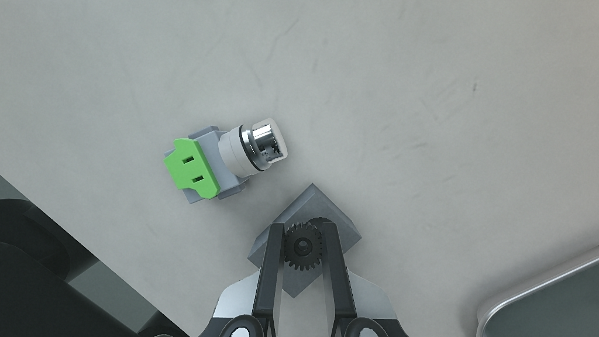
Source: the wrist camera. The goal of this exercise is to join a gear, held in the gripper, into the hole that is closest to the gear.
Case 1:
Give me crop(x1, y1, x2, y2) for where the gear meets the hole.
crop(240, 180, 360, 300)
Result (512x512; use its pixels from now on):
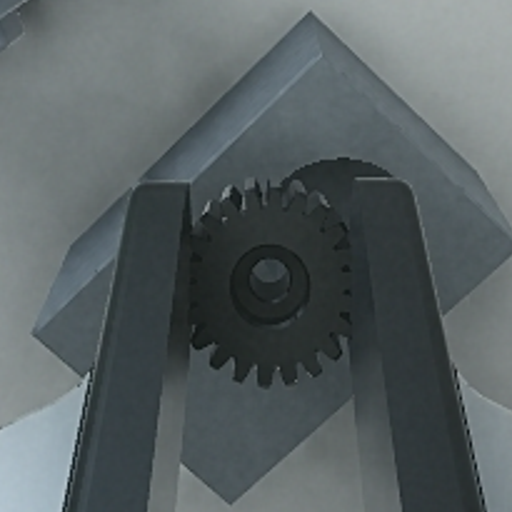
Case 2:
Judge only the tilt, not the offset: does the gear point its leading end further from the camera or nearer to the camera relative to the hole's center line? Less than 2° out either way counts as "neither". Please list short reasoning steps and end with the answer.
If it were straight, the gear would be seen about 31° from end-on
It's seen about 12° from end-on
Its rear end leans 31 - 12 = 19° nearer to the camera, so its leading end points further from the camera
Answer: Further
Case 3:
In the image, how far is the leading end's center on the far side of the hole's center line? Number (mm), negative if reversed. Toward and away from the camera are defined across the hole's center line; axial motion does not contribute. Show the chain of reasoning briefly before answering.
Leading end at (269, 262), hole at (339, 234)
Gap along the axis ≈ 11.9 mm
Pushed straight in, it lands at (268, 216)
Its miss has a component of 24.7 px nearer to the camera
Scale that way ≈ 6.49 px/mm
Offset = 24.7 / 6.49 = 3.8 mm
Answer: -3.8
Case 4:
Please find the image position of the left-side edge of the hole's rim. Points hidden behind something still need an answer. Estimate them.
(259, 242)
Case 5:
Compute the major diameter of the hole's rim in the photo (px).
162
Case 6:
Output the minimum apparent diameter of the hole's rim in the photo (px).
149
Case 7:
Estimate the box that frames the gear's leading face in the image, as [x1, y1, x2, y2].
[184, 175, 354, 352]
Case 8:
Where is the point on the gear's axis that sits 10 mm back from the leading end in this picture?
(270, 282)
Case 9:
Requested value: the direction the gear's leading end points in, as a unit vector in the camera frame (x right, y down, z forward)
[0.01, 0.17, 0.99]
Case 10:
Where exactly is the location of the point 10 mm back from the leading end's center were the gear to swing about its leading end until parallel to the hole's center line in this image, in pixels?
(270, 310)
